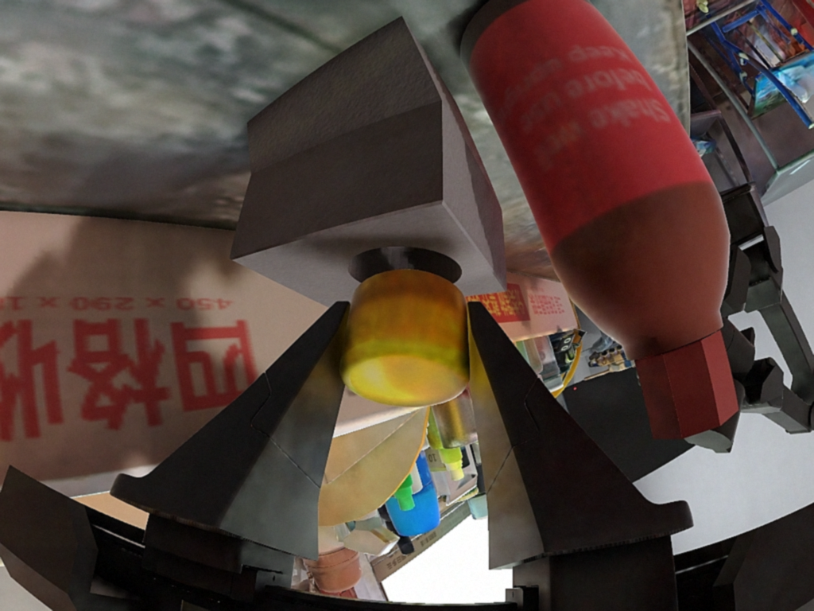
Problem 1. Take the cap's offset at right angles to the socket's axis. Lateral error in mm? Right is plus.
1.9 mm
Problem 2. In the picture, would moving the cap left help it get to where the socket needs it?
Yes
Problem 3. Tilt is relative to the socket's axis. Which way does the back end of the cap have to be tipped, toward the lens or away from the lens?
Away from the lens
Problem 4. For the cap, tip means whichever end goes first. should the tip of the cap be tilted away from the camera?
no
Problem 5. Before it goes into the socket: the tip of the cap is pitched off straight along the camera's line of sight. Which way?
Away from the lens
